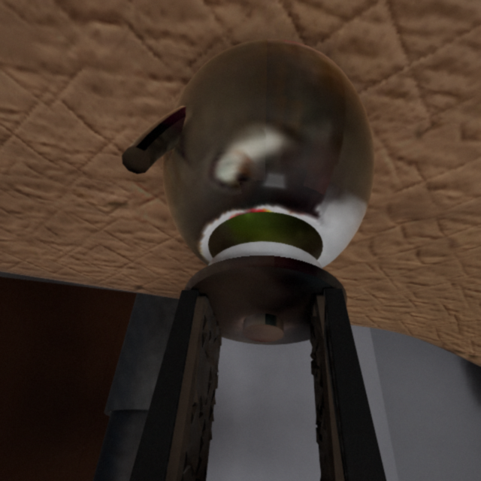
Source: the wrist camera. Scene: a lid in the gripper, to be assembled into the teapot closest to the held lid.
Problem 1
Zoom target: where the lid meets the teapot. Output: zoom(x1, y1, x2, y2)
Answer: zoom(100, 80, 400, 380)
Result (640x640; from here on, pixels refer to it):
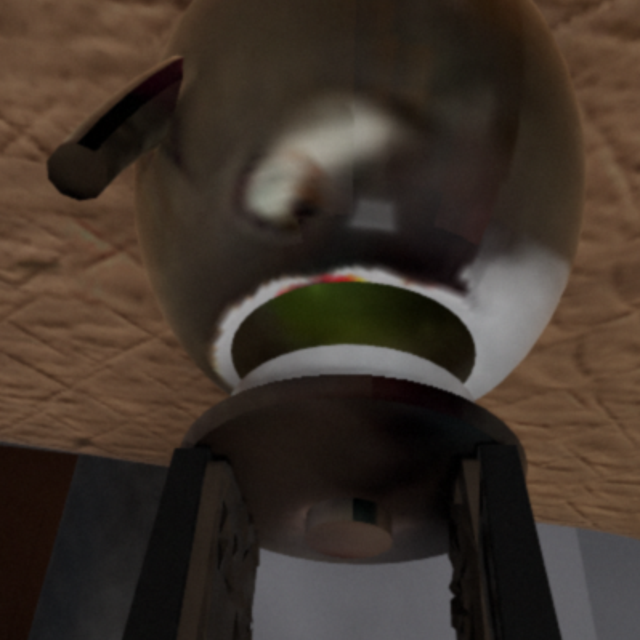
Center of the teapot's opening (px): (351, 362)
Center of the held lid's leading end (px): (350, 424)
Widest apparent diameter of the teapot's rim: 244 px
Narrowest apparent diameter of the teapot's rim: 143 px
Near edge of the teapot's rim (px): (352, 280)
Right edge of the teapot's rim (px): (475, 364)
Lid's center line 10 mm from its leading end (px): (349, 487)
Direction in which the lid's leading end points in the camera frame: [0.07, -0.76, 0.65]
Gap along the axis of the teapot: 15.7 mm
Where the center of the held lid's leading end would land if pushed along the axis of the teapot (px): (352, 337)
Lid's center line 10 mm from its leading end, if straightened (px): (350, 489)

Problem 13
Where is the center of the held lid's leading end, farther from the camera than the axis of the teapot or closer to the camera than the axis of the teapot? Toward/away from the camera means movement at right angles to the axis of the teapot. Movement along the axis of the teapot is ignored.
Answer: Closer

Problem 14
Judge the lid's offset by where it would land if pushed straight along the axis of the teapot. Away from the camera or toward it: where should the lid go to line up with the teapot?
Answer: Away from it

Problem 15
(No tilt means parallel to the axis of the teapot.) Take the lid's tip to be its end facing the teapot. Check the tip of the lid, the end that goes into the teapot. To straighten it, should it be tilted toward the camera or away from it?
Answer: Toward the camera

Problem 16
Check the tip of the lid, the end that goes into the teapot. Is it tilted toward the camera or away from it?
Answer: Away from it
